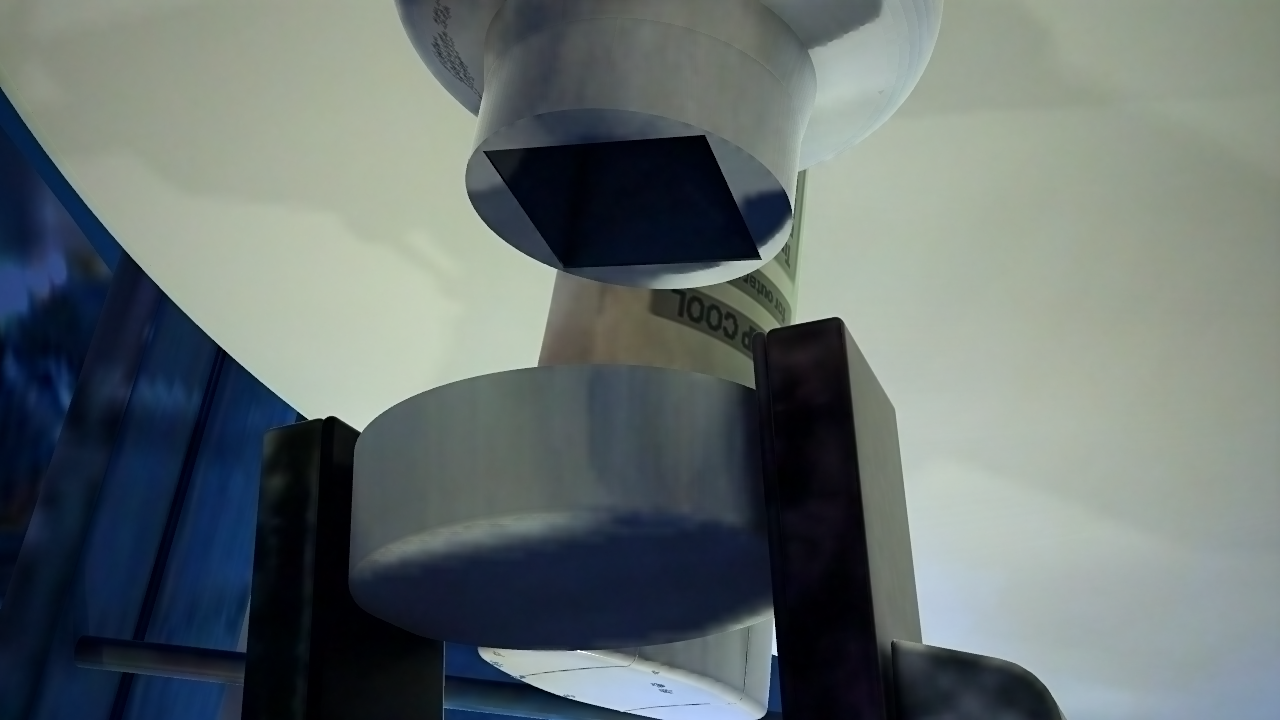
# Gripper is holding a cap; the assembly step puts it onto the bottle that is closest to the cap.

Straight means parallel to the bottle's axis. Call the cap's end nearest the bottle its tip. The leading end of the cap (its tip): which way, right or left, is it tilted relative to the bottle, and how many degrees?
Left, 10°
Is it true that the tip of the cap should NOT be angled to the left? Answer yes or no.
yes
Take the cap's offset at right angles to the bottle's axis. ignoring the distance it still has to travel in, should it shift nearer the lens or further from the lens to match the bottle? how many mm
nearer the lens, 1.7 mm
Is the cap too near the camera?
No
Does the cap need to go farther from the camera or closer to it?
Closer to the camera, by 1.7 mm.
